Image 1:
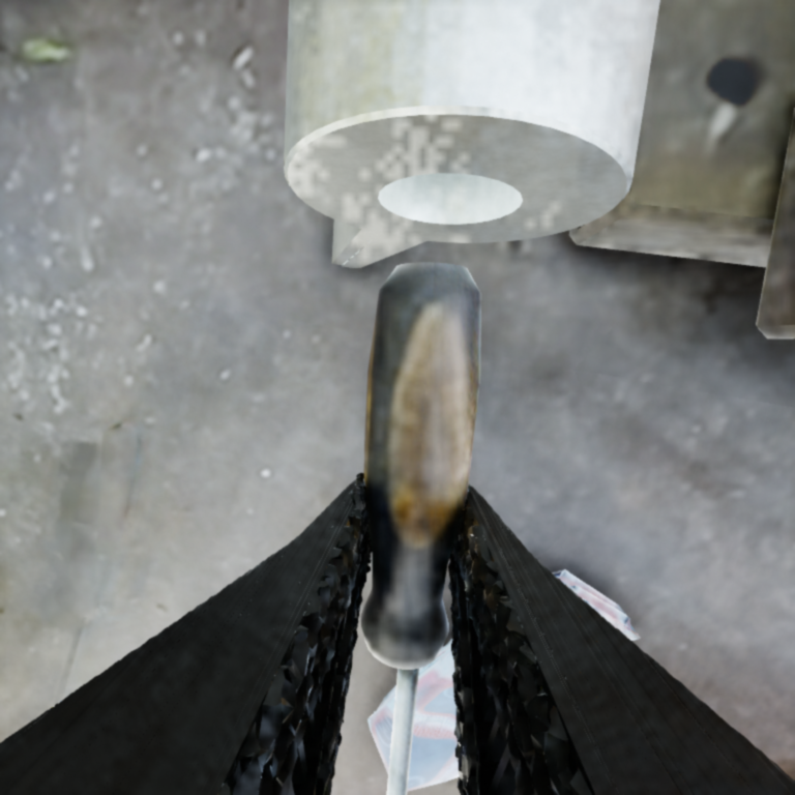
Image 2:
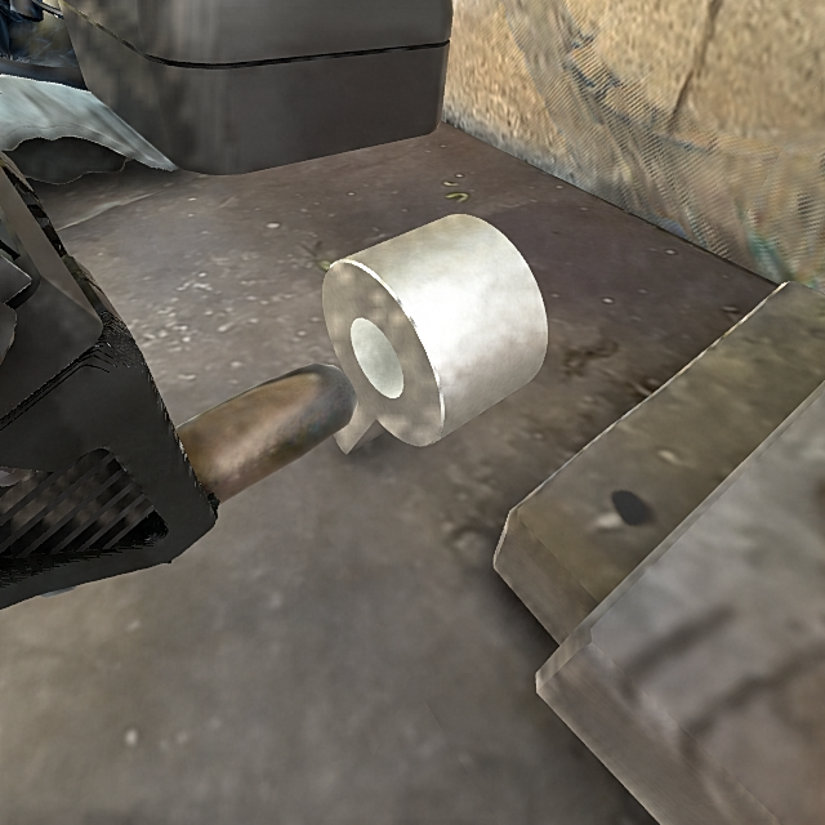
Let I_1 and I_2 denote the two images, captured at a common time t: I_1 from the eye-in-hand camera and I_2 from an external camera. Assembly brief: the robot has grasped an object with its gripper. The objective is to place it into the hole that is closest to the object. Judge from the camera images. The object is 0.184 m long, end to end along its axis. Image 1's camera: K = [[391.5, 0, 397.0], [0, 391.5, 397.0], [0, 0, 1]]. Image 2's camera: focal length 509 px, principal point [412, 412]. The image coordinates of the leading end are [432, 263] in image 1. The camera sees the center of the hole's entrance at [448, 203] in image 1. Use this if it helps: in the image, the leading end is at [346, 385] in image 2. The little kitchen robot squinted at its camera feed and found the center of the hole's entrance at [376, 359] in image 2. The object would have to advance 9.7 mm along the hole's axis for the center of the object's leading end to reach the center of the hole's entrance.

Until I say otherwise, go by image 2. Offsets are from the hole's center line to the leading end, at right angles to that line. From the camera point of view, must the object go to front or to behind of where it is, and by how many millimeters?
To front, 6 mm
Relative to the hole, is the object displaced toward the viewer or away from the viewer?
Away from the viewer
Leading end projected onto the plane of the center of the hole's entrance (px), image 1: [436, 213]
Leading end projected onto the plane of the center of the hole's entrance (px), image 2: [373, 371]
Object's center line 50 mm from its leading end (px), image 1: [413, 494]
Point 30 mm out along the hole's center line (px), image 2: [285, 407]
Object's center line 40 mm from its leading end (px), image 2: [219, 455]
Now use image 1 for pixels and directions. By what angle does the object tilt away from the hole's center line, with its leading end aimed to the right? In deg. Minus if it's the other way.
0
